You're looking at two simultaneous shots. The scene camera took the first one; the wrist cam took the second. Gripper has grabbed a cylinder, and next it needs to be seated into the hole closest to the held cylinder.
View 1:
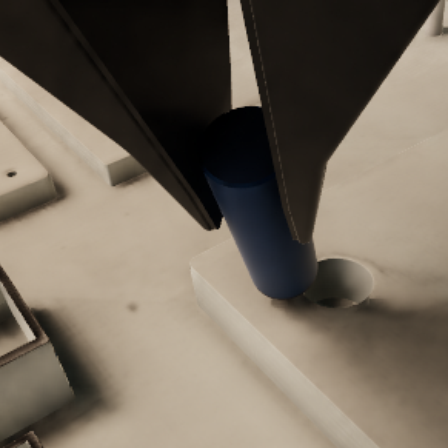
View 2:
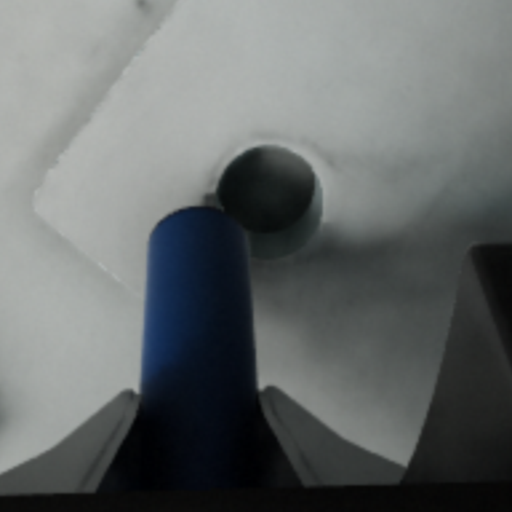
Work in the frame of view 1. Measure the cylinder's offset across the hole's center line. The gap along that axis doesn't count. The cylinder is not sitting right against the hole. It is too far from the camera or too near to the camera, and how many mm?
Too near to the camera, by 2 mm.

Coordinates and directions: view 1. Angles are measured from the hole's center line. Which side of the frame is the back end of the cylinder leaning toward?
Left

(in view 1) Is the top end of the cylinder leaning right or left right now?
Left

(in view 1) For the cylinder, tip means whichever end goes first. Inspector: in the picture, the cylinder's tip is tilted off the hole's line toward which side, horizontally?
Right

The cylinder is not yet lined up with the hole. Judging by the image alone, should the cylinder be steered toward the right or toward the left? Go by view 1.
Toward the right

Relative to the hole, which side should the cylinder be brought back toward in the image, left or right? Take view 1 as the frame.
Right

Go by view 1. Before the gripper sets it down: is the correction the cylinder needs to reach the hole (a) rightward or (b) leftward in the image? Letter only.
a

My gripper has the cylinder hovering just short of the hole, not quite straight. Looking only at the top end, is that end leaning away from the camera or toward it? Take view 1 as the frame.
Toward the camera.
